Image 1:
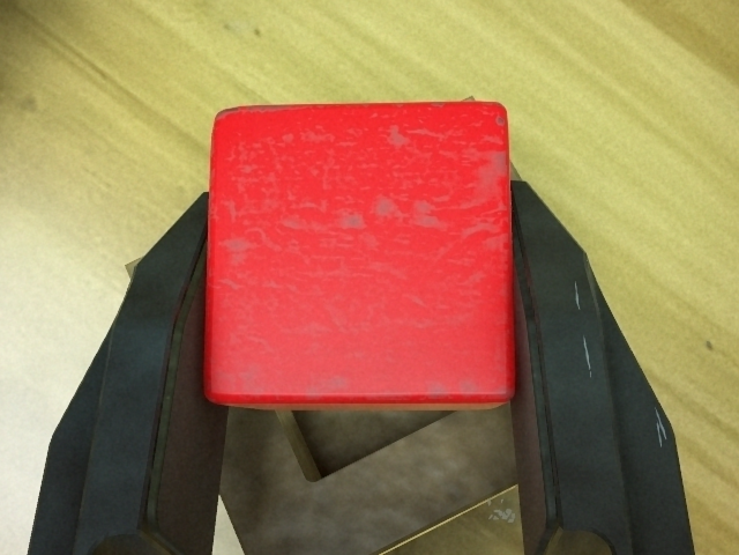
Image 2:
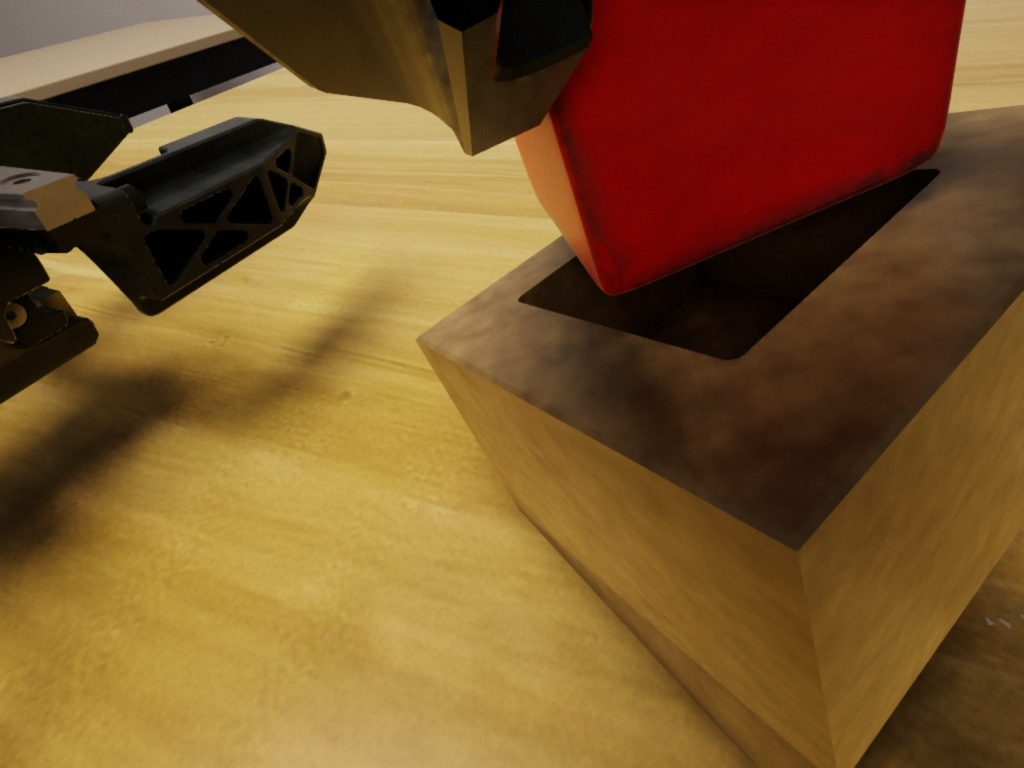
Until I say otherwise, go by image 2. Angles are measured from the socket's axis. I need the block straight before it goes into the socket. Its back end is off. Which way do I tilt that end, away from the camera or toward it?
Away from the camera.
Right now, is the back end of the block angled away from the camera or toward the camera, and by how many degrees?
Toward the camera, 5 degrees
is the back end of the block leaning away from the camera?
no
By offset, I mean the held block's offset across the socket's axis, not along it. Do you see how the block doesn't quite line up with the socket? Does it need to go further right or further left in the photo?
It needs to go further left.
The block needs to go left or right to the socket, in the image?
Left
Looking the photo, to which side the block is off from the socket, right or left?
Right
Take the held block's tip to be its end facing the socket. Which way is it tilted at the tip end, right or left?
left
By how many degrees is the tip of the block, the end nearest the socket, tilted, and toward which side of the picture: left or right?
4° to the left
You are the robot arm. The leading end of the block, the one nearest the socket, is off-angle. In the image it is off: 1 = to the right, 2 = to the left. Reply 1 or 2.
2
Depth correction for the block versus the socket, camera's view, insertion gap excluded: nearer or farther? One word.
nearer
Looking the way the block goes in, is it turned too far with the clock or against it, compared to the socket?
With it
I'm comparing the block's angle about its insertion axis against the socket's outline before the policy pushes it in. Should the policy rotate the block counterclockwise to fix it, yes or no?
Yes.
